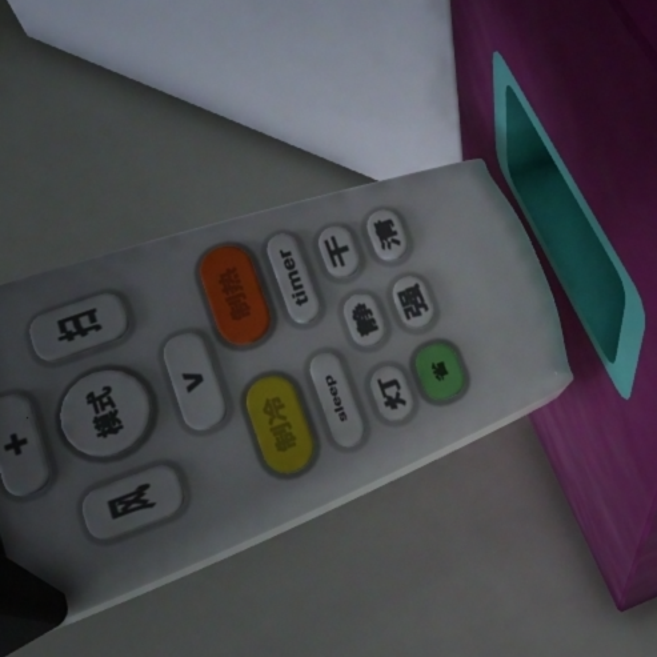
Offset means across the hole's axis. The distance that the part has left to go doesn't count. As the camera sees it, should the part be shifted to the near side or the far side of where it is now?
the near side
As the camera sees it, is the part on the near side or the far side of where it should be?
the far side
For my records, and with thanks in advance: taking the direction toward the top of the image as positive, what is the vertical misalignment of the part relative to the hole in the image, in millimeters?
-6.6 mm
